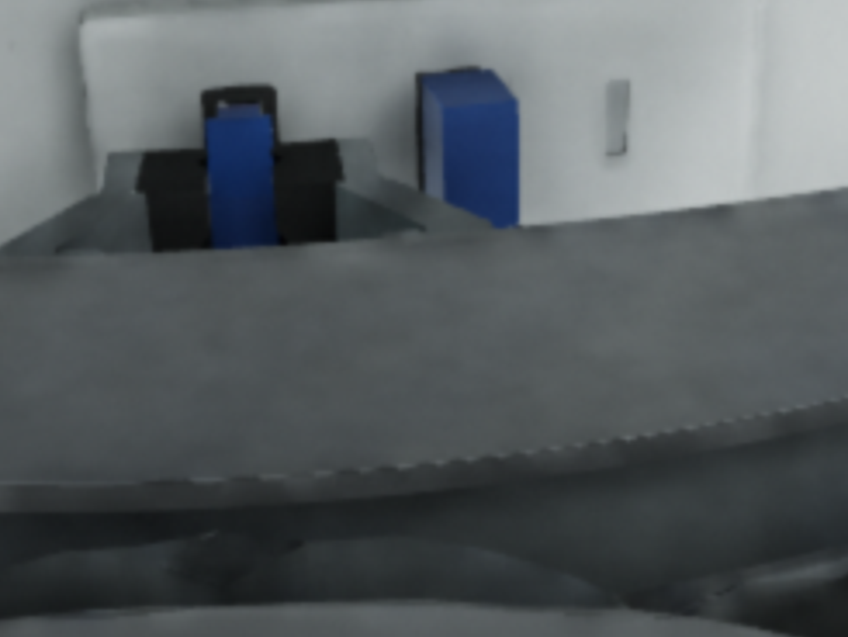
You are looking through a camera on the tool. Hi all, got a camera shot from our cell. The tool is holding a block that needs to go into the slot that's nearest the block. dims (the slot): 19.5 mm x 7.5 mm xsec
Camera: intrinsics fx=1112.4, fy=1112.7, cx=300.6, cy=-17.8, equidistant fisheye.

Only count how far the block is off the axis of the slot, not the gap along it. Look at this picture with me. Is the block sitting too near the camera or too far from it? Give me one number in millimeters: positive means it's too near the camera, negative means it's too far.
+1.6 mm
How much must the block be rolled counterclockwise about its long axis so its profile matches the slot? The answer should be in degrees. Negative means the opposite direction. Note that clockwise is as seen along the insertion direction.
0
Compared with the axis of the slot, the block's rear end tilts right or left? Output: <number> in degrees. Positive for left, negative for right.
1
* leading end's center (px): (242, 159)
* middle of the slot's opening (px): (242, 156)
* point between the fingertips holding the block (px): (243, 185)
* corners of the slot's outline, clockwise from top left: (215, 102), (261, 99), (269, 208), (224, 211)
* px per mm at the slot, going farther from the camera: 5.6
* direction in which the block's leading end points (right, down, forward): [-0.06, -0.21, 0.97]
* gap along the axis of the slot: 5.5 mm
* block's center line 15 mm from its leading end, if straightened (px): (245, 196)
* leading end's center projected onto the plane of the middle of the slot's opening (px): (241, 147)
